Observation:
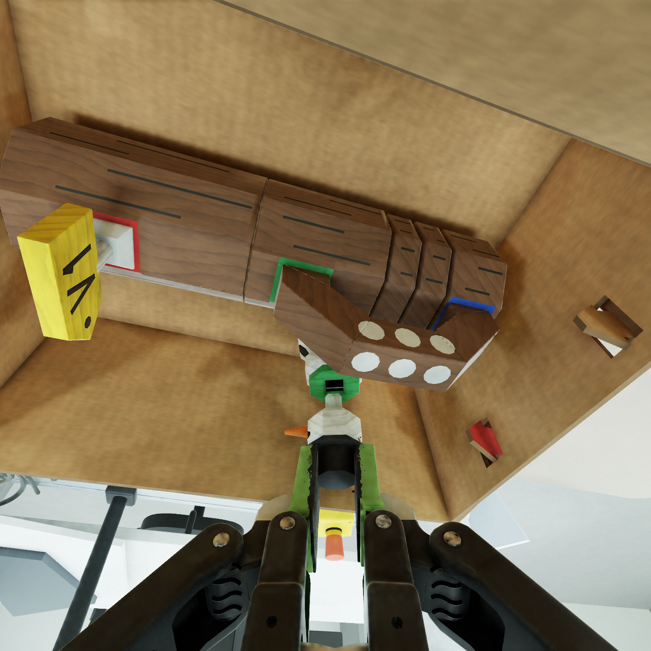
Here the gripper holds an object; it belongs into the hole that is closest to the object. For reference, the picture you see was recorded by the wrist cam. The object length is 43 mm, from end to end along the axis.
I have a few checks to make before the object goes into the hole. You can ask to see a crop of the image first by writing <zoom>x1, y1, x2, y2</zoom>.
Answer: <zoom>280, 350, 380, 450</zoom>
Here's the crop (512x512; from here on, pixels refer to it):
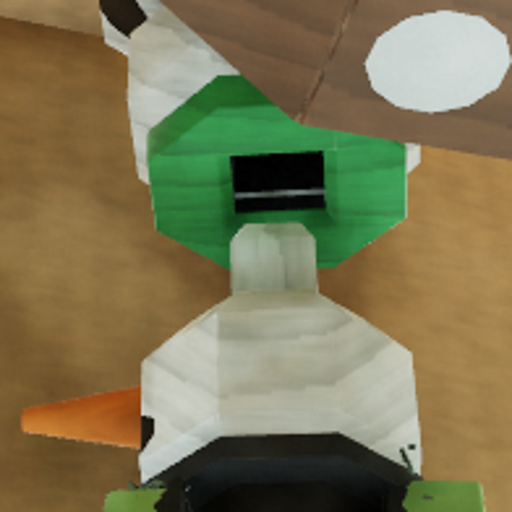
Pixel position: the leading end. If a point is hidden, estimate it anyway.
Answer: (272, 238)
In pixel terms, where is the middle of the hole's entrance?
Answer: (278, 192)
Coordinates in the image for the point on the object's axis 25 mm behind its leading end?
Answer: (280, 467)
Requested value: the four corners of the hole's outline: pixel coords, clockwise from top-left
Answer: (222, 160), (330, 154), (332, 223), (229, 228)
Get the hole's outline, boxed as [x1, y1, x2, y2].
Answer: [222, 154, 332, 228]
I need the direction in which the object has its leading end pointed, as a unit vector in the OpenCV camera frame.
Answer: [-0.01, -0.65, 0.76]
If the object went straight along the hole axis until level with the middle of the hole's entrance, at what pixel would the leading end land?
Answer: (271, 217)
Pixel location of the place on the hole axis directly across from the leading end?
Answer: (279, 213)
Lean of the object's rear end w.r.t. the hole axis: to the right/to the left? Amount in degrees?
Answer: 0 degrees
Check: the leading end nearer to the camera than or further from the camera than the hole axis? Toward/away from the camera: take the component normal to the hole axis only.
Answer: Further
